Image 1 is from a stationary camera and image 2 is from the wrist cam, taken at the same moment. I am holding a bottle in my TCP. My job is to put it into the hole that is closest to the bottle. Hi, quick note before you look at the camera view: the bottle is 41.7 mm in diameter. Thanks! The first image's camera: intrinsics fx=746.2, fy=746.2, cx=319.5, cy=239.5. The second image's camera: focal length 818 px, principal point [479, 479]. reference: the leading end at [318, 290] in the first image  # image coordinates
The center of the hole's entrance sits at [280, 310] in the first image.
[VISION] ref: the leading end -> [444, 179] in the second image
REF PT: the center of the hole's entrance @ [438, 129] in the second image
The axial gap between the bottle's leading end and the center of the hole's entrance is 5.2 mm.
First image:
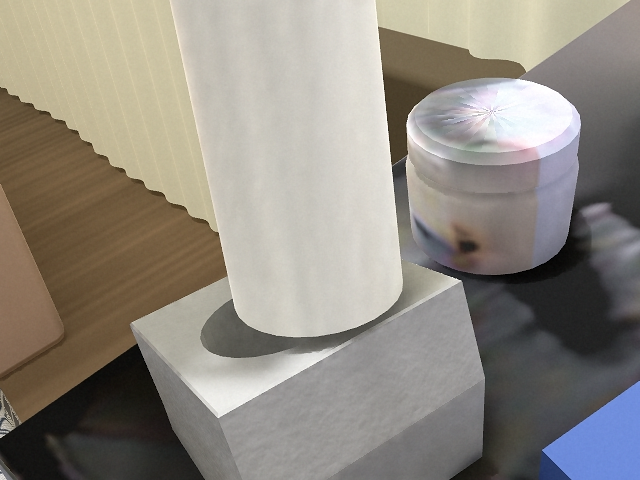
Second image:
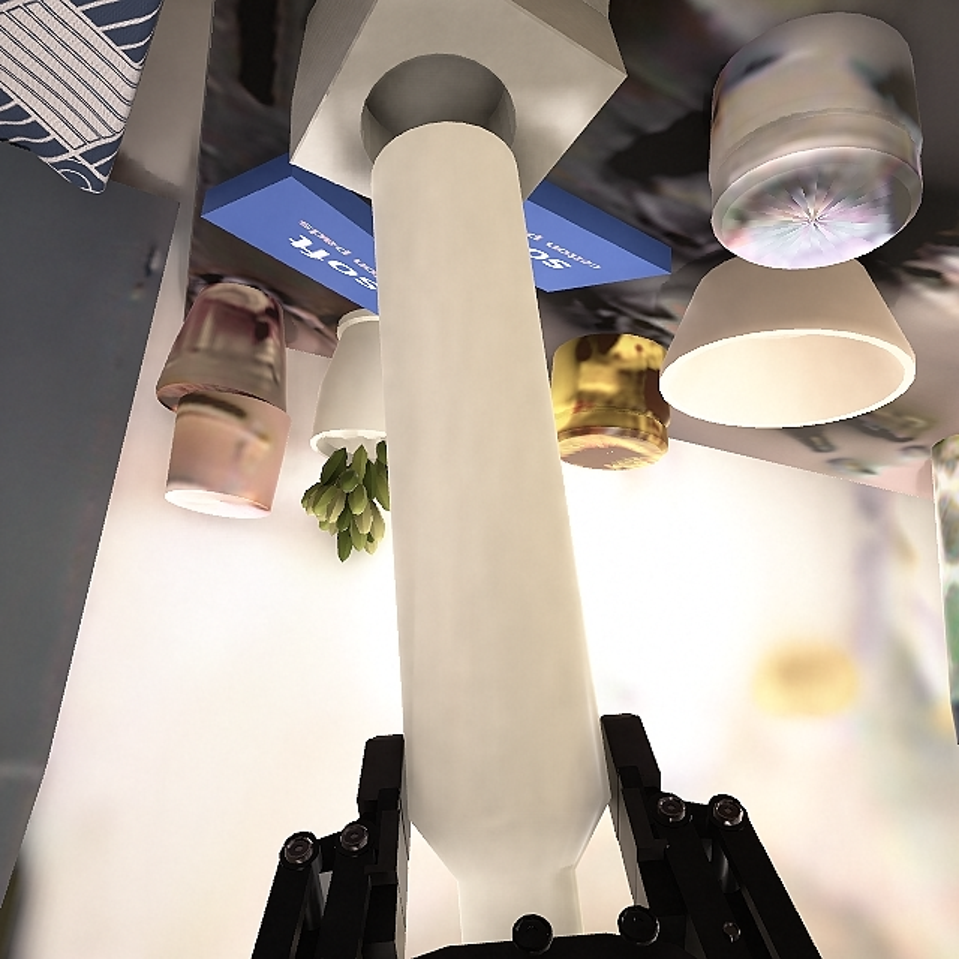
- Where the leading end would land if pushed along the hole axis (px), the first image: [323, 308]

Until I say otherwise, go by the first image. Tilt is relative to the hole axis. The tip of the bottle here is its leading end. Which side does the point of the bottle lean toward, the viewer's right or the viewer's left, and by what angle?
The viewer's left, 8°
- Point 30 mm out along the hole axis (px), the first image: [244, 204]

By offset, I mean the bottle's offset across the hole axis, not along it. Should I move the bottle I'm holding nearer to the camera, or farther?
I should move it farther.

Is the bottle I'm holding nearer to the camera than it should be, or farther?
It's nearer than it should be.
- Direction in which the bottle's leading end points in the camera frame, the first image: [0.13, 0.89, 0.43]

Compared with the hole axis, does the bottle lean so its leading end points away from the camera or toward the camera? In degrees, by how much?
Away, 5°

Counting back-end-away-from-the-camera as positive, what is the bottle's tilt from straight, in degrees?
-5 degrees
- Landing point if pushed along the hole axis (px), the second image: [443, 168]
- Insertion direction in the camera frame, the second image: [-0.10, -0.84, 0.53]
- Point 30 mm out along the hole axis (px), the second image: [447, 201]
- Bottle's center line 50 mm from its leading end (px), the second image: [459, 327]

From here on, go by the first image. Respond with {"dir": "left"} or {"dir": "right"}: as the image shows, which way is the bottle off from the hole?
{"dir": "right"}

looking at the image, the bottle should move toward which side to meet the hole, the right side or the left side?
the left side
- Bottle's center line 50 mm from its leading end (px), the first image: [287, 92]
